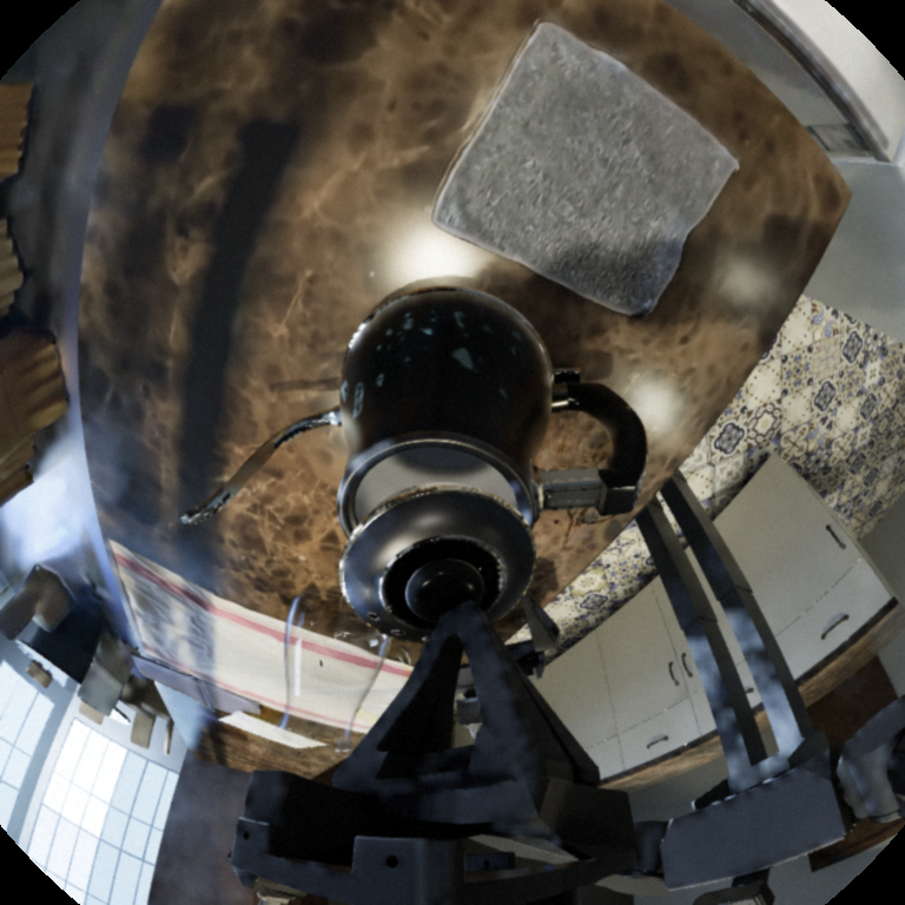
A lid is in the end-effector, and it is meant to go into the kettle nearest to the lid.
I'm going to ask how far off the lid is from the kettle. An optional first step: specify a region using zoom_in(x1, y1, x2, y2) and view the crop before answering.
zoom_in(270, 390, 580, 700)
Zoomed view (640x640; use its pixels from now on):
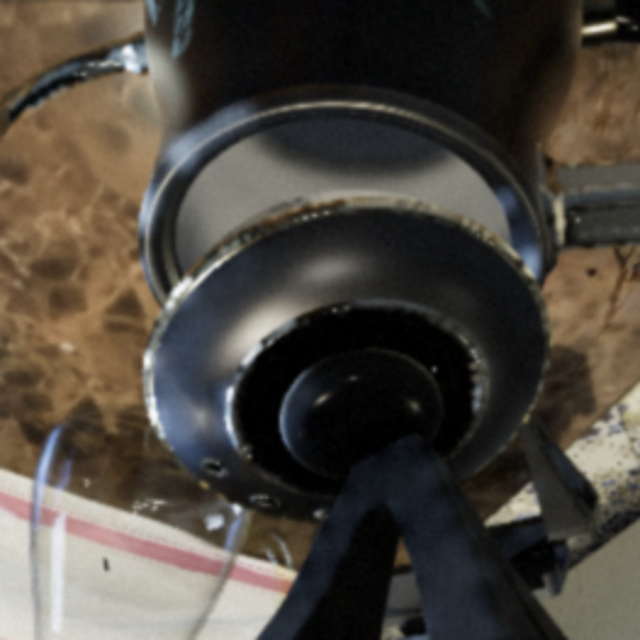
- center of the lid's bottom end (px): x=342, y=340
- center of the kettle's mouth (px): x=341, y=275
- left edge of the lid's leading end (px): x=170, y=343
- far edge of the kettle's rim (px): x=332, y=395
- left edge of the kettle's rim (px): x=152, y=257
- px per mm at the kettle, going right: 4.6
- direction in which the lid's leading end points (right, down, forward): [-0.18, -0.38, 0.91]
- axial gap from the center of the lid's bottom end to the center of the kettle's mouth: 17.8 mm
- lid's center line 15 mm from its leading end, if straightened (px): x=338, y=397
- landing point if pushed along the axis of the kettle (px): x=347, y=281
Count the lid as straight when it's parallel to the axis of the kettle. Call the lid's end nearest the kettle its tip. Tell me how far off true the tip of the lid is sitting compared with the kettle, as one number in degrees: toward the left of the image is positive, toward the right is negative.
11°
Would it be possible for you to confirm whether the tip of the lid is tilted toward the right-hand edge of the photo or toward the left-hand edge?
It is tilted toward the left-hand edge.
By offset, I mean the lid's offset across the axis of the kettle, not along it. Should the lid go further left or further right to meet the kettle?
left
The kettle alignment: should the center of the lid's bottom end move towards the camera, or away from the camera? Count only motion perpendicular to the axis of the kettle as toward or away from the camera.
towards
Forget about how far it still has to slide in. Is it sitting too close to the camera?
No
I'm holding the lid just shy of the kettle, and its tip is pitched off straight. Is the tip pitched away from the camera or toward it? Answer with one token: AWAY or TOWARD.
AWAY
